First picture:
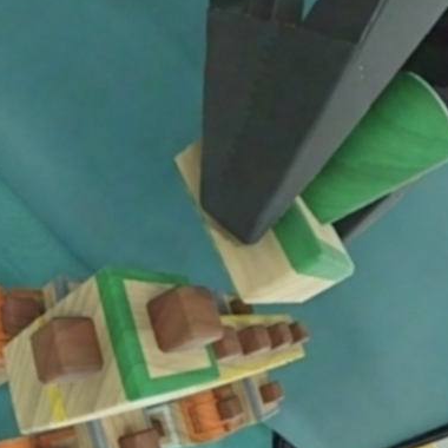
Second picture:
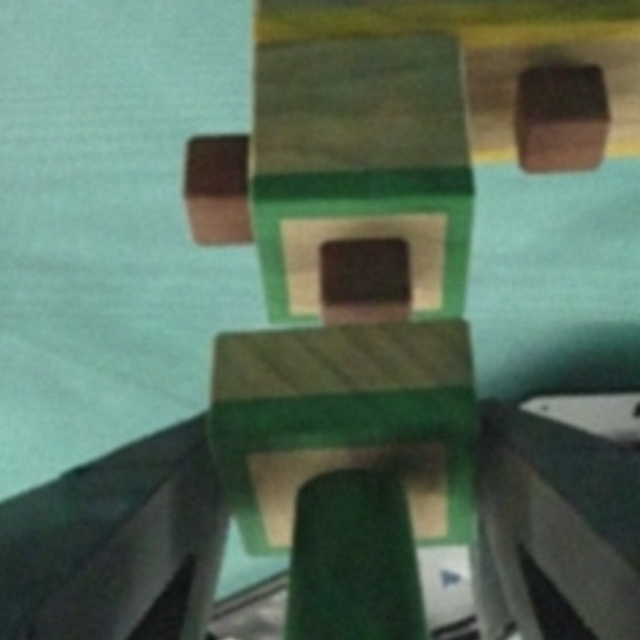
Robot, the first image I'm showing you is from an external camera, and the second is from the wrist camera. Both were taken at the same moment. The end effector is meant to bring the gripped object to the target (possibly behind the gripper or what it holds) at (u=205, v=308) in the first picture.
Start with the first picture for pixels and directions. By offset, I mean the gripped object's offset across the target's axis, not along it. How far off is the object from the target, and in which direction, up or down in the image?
9.7 mm up
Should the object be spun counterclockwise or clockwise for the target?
Clockwise
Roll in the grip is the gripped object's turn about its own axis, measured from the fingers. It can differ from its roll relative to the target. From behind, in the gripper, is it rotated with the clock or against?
against
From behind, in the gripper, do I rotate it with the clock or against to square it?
with
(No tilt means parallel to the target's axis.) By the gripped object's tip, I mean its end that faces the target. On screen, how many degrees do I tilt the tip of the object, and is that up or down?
3°, up
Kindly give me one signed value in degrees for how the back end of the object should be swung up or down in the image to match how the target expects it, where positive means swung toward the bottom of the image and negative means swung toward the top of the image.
+3°
